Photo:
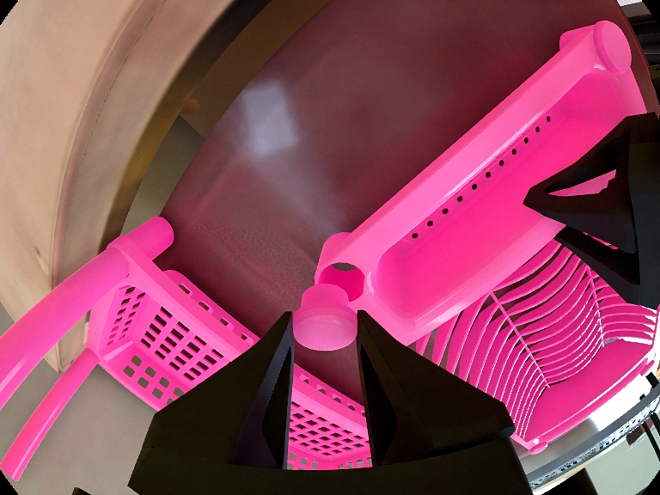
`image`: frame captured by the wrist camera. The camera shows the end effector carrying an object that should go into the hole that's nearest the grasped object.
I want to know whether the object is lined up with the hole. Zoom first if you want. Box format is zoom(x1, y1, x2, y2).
zoom(280, 230, 410, 360)
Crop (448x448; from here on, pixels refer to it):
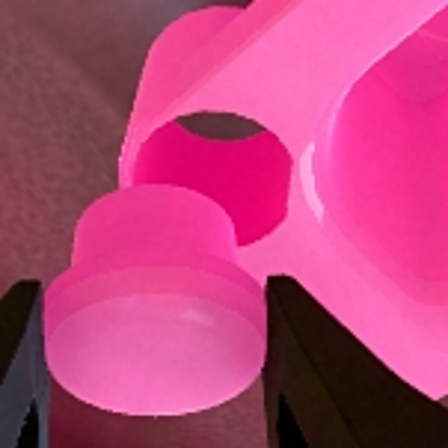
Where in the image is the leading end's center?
(154, 240)
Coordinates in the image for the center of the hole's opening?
(214, 183)
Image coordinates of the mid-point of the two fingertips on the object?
(154, 316)
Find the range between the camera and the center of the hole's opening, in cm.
13.5 cm
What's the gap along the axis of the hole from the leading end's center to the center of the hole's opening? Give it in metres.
0.0090 m
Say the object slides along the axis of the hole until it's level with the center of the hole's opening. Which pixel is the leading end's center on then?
(161, 203)
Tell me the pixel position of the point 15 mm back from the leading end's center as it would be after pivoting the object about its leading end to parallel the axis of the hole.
(141, 312)
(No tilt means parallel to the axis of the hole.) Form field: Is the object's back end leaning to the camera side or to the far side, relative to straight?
The back end leans 10.4° to the far side.
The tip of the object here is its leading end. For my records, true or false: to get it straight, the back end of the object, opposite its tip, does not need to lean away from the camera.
True
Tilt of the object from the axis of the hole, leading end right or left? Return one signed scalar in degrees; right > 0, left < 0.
-7.4
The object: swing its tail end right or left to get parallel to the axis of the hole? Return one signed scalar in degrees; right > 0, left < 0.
-7.4
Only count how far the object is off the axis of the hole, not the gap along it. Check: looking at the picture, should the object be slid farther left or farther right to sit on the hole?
Farther right
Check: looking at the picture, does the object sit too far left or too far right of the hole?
Too far left
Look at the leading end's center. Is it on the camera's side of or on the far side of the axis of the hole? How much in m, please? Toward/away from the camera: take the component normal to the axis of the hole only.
0.0047 m to the far side
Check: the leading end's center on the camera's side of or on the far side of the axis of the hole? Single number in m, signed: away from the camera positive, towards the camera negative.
0.0047
